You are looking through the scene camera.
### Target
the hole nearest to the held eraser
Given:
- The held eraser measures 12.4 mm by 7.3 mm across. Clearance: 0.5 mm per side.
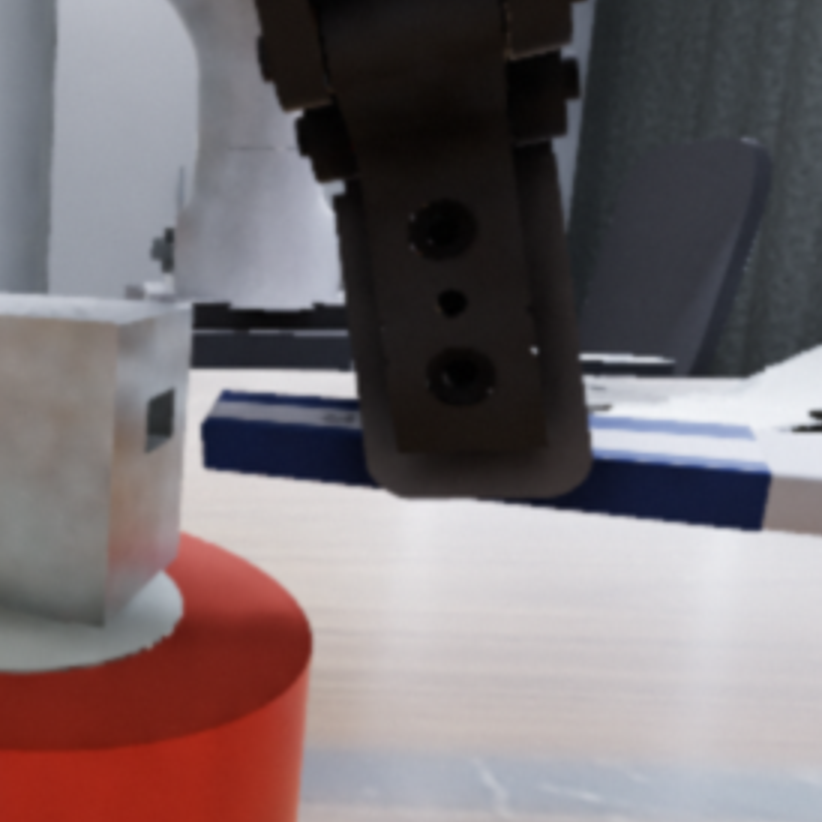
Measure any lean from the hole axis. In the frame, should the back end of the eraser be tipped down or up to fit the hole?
down
